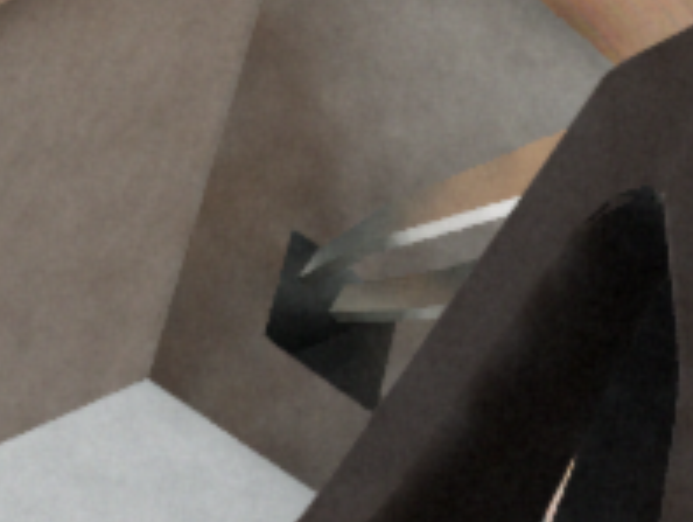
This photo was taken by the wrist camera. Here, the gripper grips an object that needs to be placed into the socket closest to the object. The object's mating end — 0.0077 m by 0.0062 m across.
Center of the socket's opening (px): (333, 321)

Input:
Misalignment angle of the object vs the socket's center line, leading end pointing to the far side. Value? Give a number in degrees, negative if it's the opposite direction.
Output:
+7

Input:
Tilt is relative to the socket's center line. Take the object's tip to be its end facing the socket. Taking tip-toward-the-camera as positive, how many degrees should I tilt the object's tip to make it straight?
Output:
7 degrees
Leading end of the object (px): (326, 286)

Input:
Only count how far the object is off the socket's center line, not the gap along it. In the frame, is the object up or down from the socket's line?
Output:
It's up from the line in the frame.
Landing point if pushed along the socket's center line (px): (313, 292)

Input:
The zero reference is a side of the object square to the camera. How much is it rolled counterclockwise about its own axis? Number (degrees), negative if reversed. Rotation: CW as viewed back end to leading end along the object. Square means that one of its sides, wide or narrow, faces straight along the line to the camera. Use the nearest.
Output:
+32
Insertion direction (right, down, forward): [-0.71, 0.38, 0.59]

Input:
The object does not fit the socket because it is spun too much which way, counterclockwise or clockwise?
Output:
clockwise

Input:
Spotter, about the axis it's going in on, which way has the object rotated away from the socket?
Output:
Clockwise

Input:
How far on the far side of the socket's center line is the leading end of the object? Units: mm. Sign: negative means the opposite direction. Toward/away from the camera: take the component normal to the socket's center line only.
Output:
-0.8

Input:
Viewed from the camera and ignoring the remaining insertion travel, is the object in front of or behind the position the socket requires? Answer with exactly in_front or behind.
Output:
in_front

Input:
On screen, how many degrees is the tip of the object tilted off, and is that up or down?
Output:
5°, up

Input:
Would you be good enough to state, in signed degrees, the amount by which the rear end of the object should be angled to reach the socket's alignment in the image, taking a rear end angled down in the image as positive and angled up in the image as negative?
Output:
-5°
